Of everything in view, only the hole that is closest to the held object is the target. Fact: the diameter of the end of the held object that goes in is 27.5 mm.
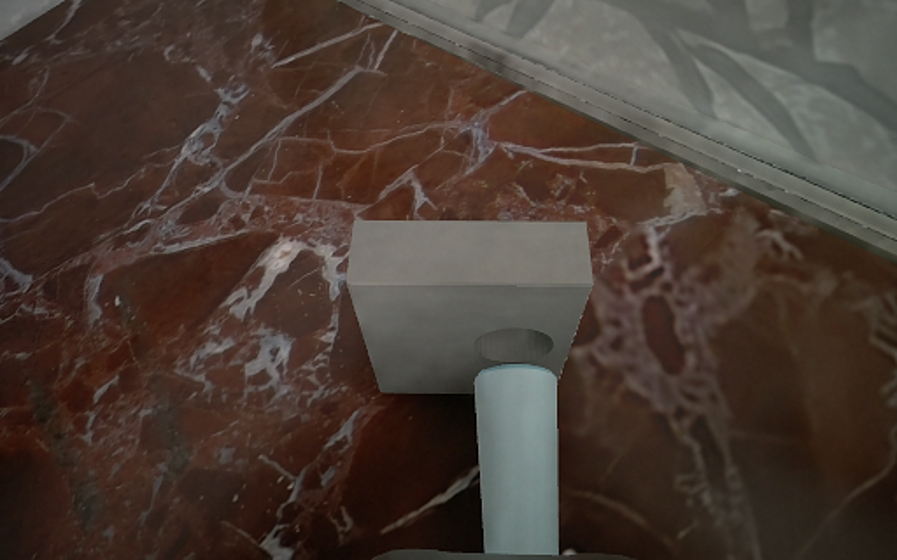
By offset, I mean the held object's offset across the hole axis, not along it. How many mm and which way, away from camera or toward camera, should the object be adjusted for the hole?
6.0 mm away from the camera.
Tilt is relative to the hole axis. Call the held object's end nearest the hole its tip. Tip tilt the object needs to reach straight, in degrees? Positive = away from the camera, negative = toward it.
+6°
